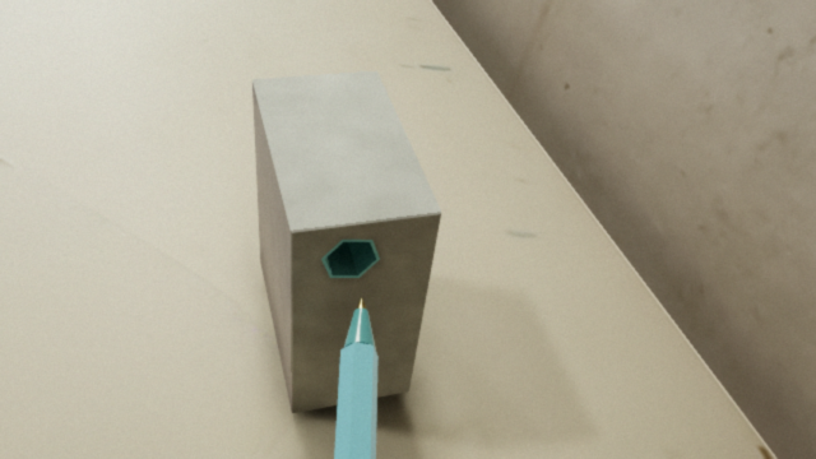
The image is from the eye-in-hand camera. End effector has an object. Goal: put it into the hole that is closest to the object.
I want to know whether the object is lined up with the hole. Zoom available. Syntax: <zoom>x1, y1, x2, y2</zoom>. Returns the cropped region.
<zoom>180, 130, 500, 450</zoom>
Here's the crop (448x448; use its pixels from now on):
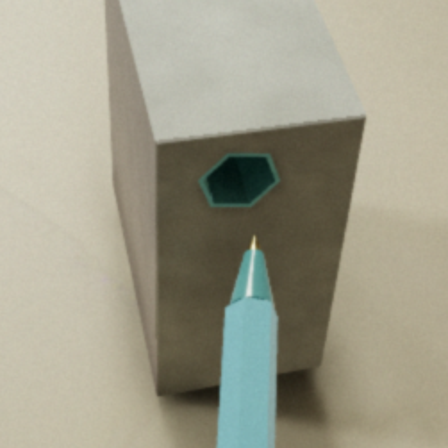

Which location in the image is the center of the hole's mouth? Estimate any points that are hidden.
(239, 180)

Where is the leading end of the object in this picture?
(254, 236)

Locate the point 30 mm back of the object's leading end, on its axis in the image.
(247, 410)

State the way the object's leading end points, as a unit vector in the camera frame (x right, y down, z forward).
[-0.01, -0.74, 0.68]

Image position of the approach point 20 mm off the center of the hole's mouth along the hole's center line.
(268, 270)

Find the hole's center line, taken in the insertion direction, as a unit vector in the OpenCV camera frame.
[-0.28, -0.69, 0.67]

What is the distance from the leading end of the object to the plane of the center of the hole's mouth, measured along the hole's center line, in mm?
16.5 mm

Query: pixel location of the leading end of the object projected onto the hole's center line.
(263, 254)

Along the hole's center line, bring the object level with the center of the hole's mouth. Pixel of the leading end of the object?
(231, 162)

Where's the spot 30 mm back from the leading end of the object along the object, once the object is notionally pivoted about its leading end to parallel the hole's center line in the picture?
(306, 399)

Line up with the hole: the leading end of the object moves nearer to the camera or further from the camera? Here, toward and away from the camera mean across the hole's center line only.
further

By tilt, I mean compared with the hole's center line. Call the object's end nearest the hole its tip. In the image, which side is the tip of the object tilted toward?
Right

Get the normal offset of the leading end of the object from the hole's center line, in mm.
5.0 mm
